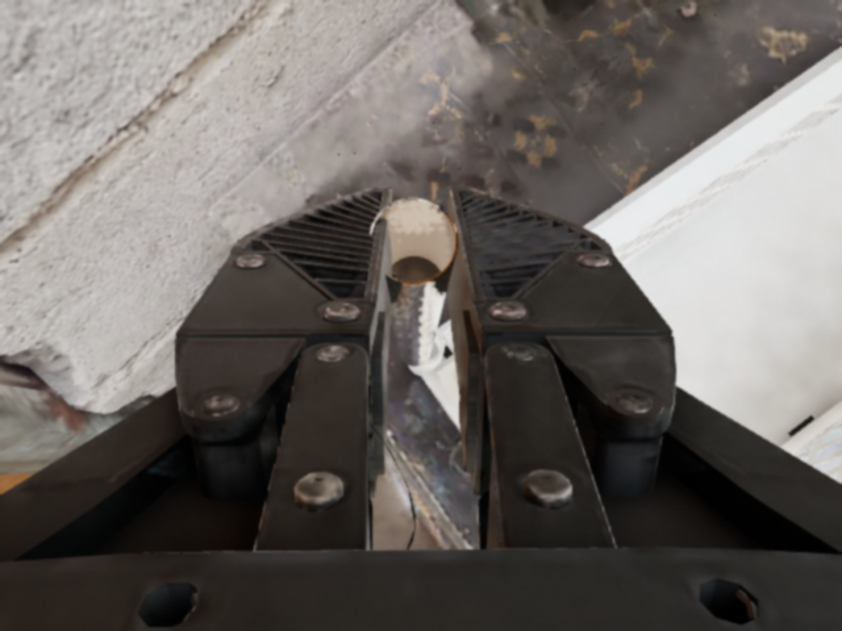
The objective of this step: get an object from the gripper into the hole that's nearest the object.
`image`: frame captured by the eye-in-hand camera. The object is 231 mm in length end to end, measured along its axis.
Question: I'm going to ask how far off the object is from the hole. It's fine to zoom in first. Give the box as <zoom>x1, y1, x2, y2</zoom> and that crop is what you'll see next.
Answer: <zoom>340, 270, 480, 410</zoom>
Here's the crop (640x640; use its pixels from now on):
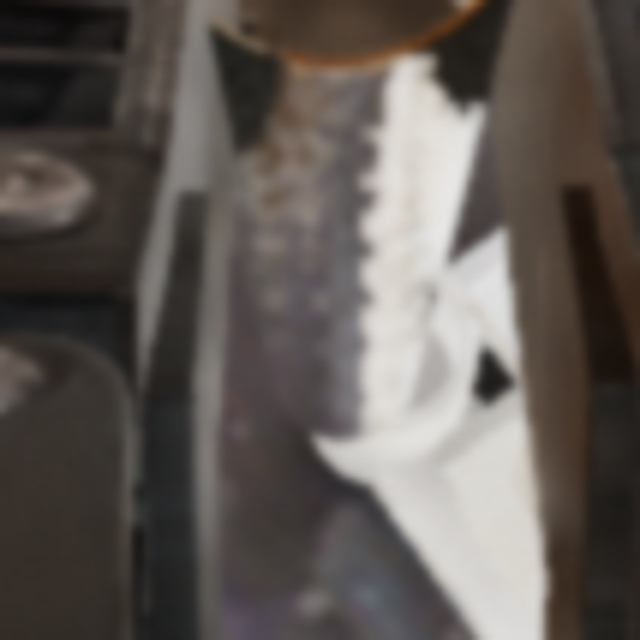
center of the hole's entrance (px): (389, 343)
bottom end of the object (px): (344, 371)
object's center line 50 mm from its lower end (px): (344, 327)
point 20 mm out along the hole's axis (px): (391, 312)
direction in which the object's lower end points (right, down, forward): [-0.01, 0.13, 0.99]
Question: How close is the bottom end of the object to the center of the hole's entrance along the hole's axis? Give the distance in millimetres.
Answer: Can't tell exactly from nearly end-on: about 0 to 25 mm. A side view would help.
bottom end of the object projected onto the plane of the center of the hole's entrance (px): (345, 377)
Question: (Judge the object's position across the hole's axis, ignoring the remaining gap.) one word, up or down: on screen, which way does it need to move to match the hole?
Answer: up
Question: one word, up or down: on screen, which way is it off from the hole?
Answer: down
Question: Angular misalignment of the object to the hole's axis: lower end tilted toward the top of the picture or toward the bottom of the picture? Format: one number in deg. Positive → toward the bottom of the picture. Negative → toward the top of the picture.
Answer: -4
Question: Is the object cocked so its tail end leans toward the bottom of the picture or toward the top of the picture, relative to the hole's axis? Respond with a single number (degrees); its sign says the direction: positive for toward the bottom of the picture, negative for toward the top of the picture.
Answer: 4
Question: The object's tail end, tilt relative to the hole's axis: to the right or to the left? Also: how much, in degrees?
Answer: 0°
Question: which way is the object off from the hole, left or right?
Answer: left
